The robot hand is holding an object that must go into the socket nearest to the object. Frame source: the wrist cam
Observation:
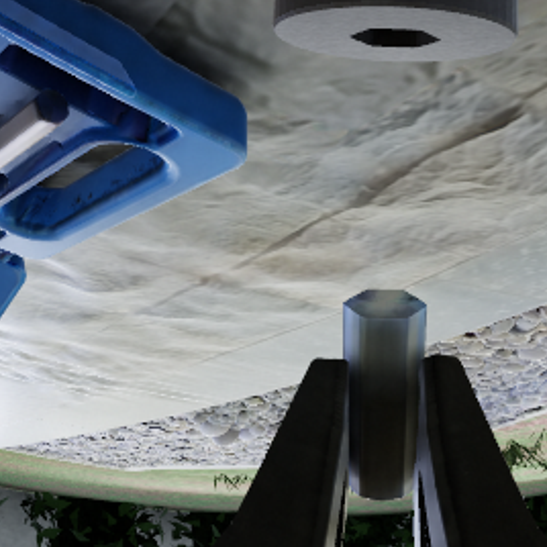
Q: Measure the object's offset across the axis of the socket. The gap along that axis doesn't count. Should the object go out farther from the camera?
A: No
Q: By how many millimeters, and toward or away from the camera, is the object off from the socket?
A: 2 mm away from the camera.
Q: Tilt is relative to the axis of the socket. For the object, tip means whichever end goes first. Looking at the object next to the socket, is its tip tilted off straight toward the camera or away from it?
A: Its tip is tilted off toward the camera.
